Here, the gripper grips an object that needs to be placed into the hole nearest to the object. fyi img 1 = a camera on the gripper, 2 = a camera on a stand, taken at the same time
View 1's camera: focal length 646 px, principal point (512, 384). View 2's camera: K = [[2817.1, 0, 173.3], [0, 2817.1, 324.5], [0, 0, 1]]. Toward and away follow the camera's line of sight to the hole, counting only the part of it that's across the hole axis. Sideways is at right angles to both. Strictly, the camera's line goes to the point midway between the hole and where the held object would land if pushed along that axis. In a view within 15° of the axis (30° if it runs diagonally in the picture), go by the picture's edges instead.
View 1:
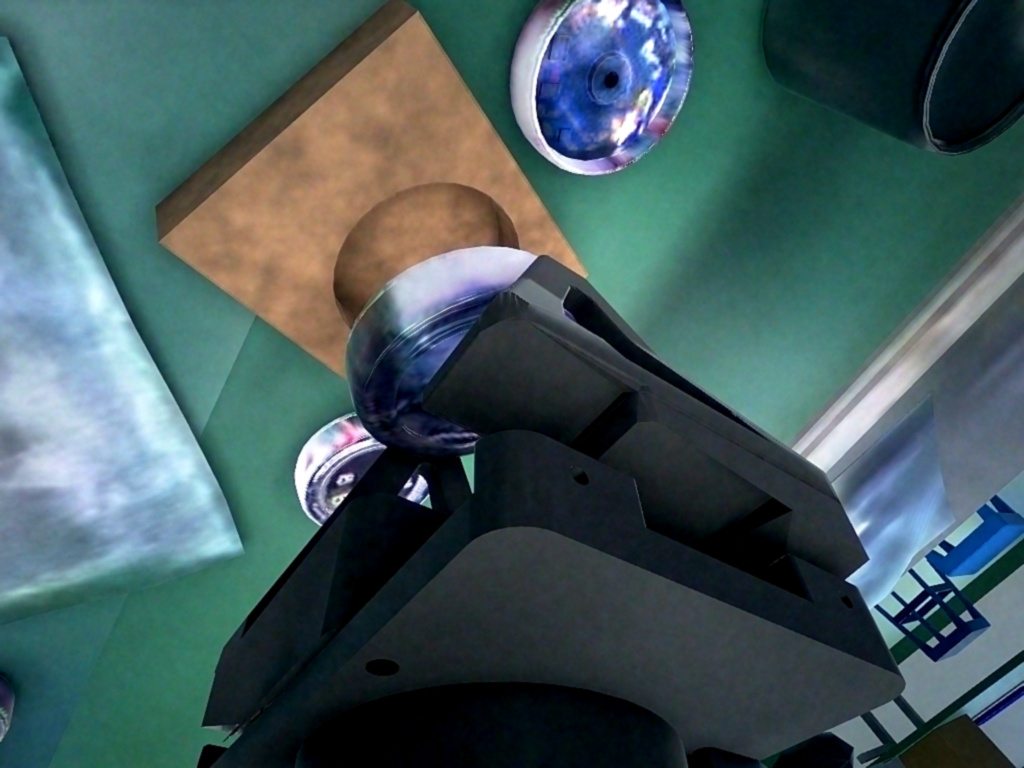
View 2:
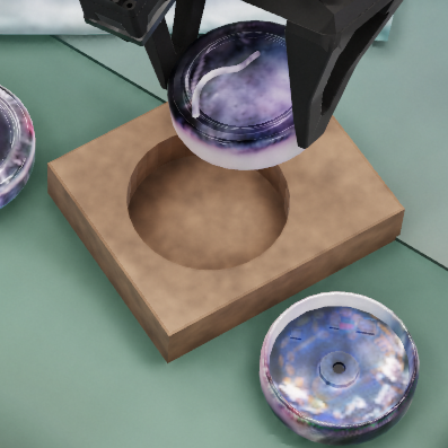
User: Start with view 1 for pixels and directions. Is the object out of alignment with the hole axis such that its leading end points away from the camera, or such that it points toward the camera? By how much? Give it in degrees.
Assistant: 6° toward
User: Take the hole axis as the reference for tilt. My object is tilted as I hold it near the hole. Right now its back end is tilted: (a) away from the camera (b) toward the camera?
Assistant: a
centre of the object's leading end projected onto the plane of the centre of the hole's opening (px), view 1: (402, 242)
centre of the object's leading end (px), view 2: (251, 107)
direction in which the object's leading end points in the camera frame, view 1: [-0.32, -0.74, 0.59]
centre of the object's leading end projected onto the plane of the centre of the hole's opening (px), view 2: (244, 181)
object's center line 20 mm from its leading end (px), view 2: (246, 76)
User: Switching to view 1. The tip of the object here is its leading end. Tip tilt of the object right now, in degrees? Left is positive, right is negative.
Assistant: -8°
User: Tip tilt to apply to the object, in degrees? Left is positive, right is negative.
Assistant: +8°
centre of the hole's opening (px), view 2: (208, 199)
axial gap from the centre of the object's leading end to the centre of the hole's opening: 55.9 mm
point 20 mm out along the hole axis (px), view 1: (451, 307)
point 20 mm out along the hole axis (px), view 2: (210, 173)
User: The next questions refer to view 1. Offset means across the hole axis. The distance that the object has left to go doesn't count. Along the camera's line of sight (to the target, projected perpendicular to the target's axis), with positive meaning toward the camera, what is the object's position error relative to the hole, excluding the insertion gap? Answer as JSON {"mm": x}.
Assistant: {"mm": 17.3}
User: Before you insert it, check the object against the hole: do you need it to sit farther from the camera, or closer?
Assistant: Farther
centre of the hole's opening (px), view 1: (431, 276)
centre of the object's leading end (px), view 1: (464, 339)
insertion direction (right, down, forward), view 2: [-0.03, 0.48, 0.88]
